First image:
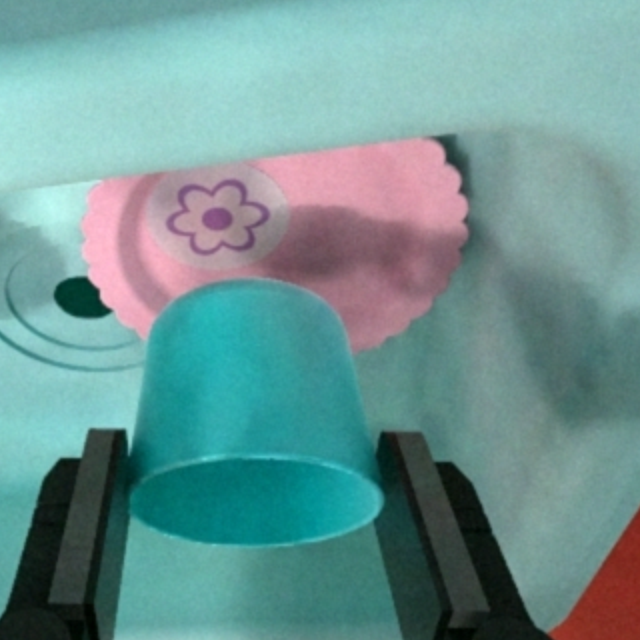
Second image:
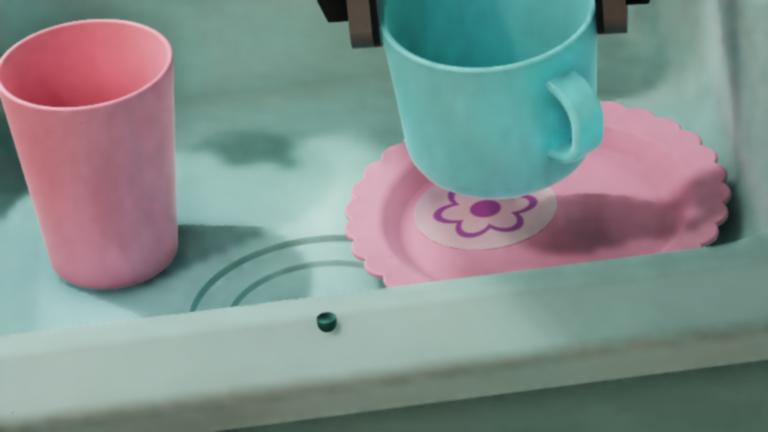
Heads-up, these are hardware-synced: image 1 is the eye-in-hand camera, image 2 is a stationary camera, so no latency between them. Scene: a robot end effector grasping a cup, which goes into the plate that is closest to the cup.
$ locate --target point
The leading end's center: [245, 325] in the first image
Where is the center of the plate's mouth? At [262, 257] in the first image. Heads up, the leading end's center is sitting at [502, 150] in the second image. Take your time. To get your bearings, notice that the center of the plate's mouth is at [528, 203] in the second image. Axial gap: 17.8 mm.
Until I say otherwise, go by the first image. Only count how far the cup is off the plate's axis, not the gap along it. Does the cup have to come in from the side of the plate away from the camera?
Yes

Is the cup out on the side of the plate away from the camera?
Yes

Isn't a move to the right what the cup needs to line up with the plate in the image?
Yes

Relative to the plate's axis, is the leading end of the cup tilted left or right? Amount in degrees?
Right, 0.7°

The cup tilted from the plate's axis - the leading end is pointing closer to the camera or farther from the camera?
Closer

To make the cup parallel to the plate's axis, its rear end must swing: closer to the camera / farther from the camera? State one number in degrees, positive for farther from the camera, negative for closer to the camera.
-6.5

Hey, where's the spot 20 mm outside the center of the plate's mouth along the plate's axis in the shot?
[267, 320]

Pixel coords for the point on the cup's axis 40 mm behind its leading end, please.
[252, 499]

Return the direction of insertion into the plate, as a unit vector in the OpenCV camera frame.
[0.02, -0.71, 0.70]

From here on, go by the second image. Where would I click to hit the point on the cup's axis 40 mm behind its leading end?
[488, 9]

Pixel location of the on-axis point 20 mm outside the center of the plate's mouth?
[522, 131]

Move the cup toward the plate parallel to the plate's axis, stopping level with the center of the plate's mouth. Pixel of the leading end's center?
[508, 214]

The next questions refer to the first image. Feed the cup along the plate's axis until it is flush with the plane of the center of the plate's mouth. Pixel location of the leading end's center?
[242, 270]
